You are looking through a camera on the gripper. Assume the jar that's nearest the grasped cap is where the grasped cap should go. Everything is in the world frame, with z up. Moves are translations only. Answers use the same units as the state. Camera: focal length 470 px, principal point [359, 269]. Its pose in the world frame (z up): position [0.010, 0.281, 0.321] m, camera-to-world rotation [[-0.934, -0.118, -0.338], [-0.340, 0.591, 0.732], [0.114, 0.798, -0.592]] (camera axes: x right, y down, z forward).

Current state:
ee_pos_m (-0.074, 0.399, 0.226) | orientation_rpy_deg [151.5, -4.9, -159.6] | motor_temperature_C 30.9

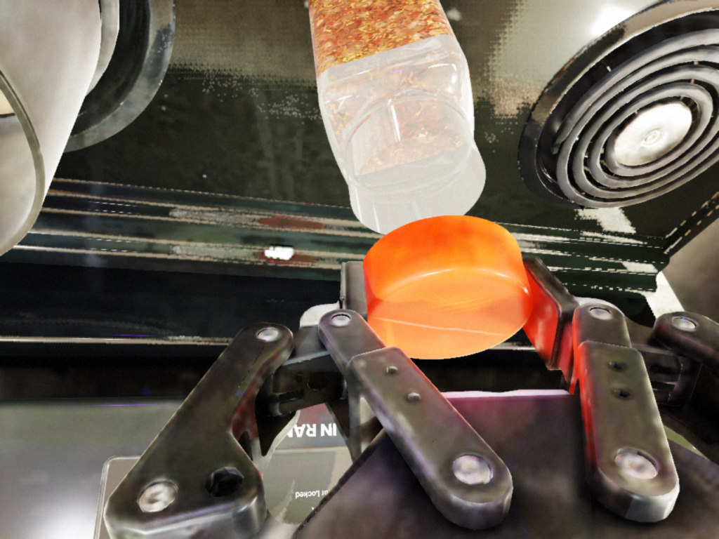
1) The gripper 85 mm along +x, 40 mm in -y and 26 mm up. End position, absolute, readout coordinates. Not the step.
(0.011, 0.359, 0.252)
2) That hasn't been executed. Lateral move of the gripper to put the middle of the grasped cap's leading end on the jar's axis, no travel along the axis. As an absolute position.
(-0.067, 0.389, 0.226)
